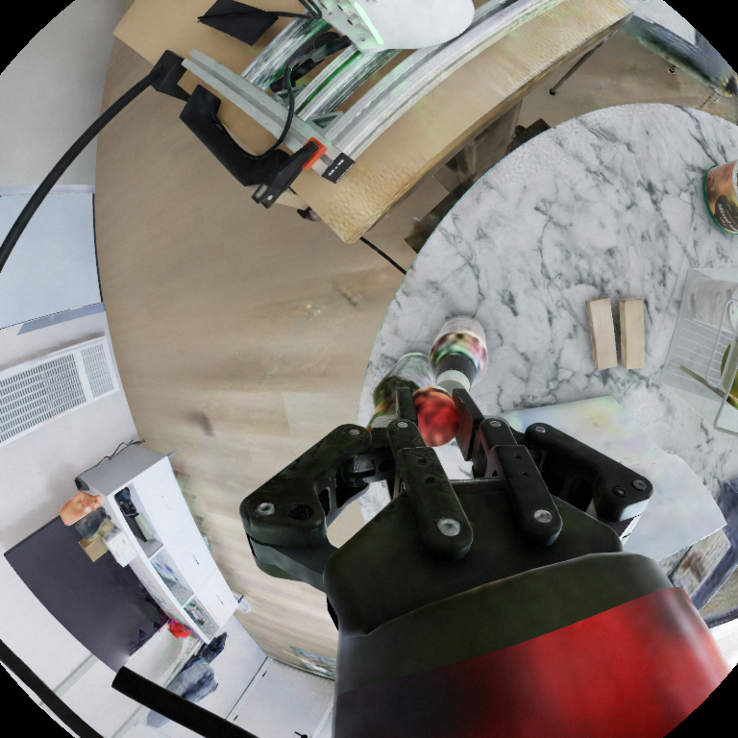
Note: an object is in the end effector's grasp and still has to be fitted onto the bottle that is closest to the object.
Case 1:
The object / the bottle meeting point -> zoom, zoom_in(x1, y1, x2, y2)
zoom_in(360, 330, 470, 440)
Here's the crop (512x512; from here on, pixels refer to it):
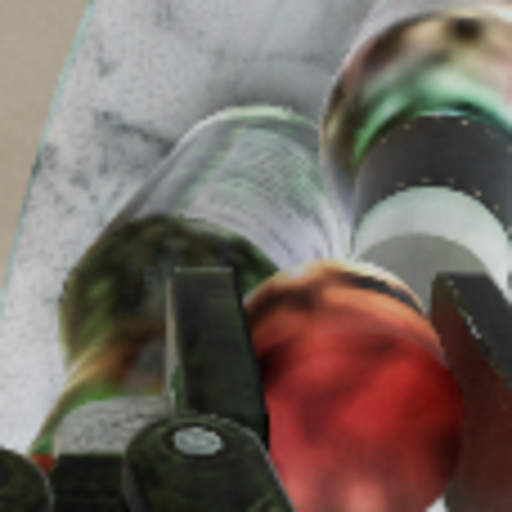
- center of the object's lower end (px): [326, 359]
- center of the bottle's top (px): [420, 312]
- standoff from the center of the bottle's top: 21.9 mm
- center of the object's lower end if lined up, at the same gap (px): [403, 384]
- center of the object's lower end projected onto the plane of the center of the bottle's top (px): [350, 290]
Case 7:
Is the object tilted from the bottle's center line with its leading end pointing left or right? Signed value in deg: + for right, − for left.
-16.7
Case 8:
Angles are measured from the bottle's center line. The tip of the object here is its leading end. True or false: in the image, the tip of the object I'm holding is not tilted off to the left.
False
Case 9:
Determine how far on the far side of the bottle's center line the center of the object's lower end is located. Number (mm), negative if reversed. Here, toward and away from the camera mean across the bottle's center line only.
-0.3
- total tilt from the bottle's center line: 17.0°
